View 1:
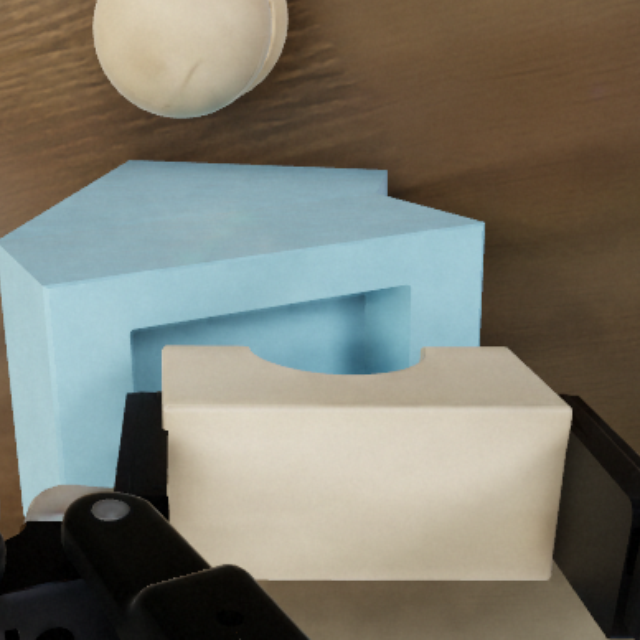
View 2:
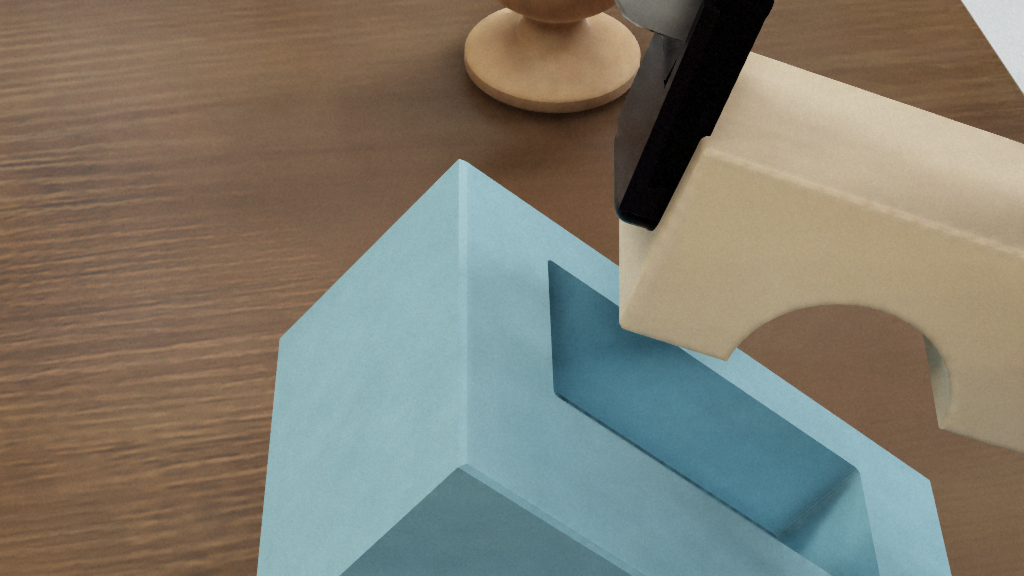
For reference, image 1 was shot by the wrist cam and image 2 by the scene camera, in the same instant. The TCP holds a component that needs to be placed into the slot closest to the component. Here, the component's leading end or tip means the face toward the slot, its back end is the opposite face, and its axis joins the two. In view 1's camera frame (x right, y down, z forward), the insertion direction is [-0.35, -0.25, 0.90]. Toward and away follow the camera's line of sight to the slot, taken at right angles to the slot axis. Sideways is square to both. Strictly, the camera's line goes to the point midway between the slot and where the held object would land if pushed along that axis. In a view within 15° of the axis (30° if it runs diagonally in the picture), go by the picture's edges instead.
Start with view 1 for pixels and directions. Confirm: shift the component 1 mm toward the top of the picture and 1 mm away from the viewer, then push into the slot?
Not yet. Tilt the component's back end 13° toward the top of the picture and 16° away from the viewer, pivoting on its leading end. Roll it 3° anticlockwise, as seen from its back end. Then make that move, and push it straight in.
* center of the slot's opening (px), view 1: (278, 377)
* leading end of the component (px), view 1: (330, 421)
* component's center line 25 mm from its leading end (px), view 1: (357, 484)
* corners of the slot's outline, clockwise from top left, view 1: (129, 329), (411, 284), (408, 418), (138, 476)
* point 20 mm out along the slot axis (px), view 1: (329, 411)
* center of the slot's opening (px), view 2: (717, 434)
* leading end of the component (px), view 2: (826, 331)
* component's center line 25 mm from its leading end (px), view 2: (905, 187)
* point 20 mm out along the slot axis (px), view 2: (817, 348)
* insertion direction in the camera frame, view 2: [-0.65, 0.62, 0.45]
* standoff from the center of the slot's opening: 23 mm
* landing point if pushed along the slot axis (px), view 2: (710, 432)
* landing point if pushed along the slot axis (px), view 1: (272, 381)
